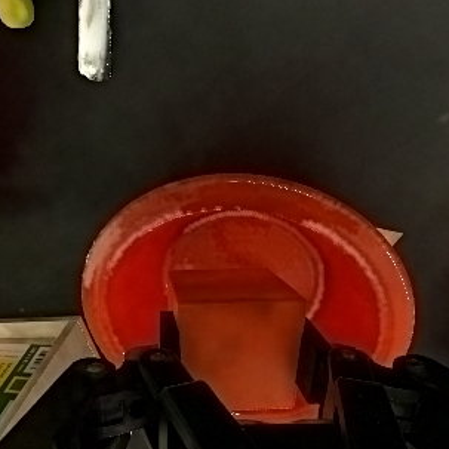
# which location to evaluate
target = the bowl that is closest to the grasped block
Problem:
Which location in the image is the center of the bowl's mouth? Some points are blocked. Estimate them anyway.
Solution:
(230, 333)
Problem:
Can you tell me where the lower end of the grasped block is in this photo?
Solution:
(216, 315)
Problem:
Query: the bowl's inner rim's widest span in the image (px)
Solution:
279 px
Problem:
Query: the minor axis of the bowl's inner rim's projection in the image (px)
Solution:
205 px
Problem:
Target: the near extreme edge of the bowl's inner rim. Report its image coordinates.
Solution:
(258, 209)
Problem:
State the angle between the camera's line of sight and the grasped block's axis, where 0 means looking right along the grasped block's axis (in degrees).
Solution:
26°
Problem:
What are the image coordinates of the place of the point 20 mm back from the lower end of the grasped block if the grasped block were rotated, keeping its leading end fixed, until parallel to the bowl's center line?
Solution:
(210, 344)
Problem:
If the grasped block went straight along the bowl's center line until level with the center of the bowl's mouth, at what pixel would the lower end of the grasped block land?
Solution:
(222, 291)
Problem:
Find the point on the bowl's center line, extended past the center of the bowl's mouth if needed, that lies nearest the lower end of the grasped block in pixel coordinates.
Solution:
(226, 357)
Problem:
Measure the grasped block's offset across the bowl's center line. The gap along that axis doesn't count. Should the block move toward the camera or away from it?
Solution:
away
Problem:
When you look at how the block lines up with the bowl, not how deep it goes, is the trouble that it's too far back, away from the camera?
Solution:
No
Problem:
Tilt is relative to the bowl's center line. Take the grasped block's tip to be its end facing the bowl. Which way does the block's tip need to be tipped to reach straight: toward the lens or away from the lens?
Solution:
Toward the lens, by 18°.
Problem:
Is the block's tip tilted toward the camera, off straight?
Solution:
No.
